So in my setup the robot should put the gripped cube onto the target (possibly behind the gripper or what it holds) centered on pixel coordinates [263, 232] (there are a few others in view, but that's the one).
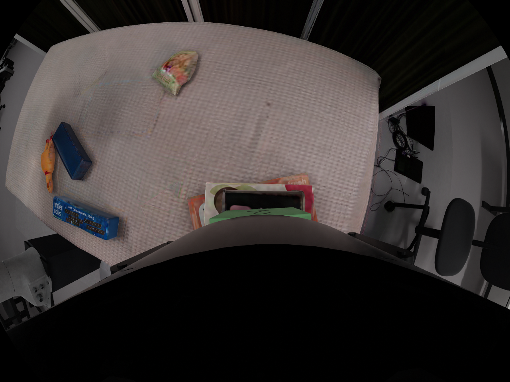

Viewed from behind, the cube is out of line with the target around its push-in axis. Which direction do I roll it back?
Clockwise

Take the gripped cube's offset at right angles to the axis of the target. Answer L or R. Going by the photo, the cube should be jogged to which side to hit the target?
R

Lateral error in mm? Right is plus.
-3 mm

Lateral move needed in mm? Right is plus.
3 mm

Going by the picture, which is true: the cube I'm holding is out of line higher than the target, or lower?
lower
